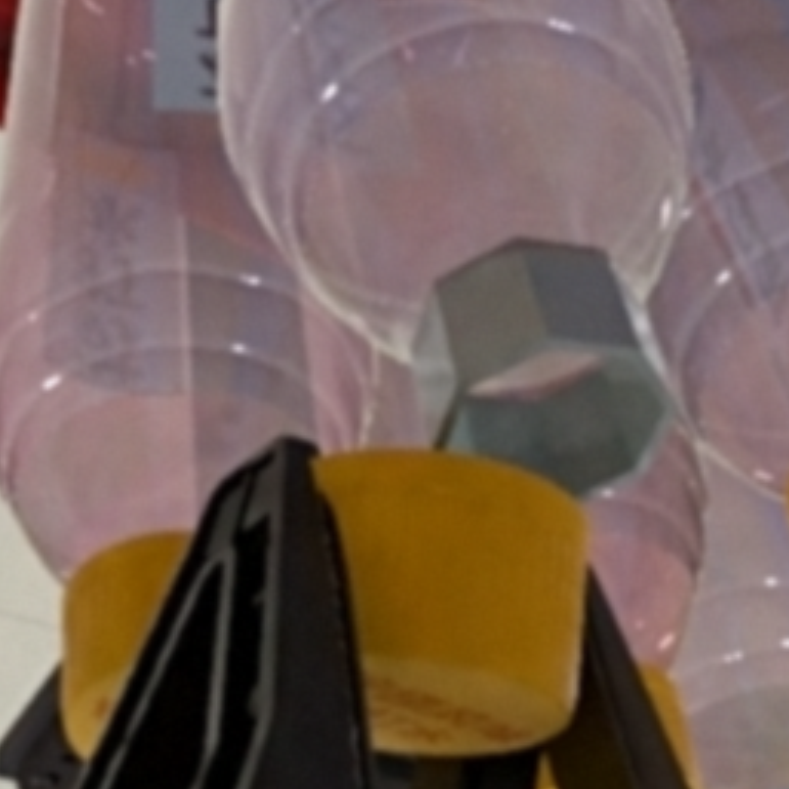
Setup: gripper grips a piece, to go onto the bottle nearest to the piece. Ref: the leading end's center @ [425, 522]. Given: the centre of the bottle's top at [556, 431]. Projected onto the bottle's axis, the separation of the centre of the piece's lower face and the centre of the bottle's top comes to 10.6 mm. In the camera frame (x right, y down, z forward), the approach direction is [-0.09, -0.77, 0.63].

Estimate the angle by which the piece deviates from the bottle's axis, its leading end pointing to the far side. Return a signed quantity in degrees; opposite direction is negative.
-14
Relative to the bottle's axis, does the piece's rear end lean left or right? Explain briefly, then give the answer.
Leading end at [425, 522]
10 mm back along its center line: [415, 621]
If it were straight, that would be at [440, 606]
The difference has a component of 29.1 px left
At about 10.89 px/mm, that's 29.1 / 10.89 = 2.7 mm
Its rear end leans asin(2.7 / 10) = 16° that way, so its leading end points right
Final answer: left
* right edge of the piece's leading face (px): [590, 526]
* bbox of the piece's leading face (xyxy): [262, 448, 590, 583]
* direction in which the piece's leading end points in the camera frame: [0.12, -0.92, 0.36]
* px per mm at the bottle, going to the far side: 6.7
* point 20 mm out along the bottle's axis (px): [598, 586]
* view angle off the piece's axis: 66°
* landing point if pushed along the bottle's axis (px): [410, 442]
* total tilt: 21°
